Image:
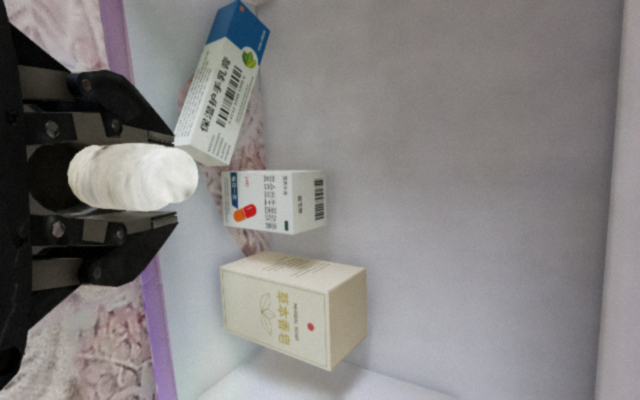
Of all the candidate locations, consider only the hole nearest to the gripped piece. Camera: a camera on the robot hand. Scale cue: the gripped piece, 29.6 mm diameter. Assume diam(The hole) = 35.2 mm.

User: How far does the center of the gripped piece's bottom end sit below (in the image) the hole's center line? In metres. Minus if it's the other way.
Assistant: -0.0003

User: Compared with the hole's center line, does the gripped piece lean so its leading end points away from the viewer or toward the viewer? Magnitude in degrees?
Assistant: toward, 8°

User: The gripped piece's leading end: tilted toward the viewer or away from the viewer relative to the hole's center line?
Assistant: toward

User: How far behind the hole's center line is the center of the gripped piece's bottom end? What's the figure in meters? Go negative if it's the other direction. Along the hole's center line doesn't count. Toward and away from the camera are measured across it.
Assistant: 0.0095

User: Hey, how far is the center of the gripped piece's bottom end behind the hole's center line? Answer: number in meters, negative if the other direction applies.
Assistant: 0.0095

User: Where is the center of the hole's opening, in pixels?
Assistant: [74, 176]

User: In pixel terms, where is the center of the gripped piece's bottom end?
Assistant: [100, 176]

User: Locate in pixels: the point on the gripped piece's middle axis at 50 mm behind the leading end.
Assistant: [169, 175]

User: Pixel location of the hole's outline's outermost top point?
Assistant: [73, 137]

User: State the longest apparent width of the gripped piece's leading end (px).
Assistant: 65 px

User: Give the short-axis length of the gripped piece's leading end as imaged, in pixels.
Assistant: 61 px

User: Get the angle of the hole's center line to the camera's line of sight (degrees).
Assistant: 16°

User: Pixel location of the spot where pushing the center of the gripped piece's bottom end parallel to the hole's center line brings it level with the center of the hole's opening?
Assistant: [97, 176]

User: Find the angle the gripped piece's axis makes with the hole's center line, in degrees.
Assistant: 8°
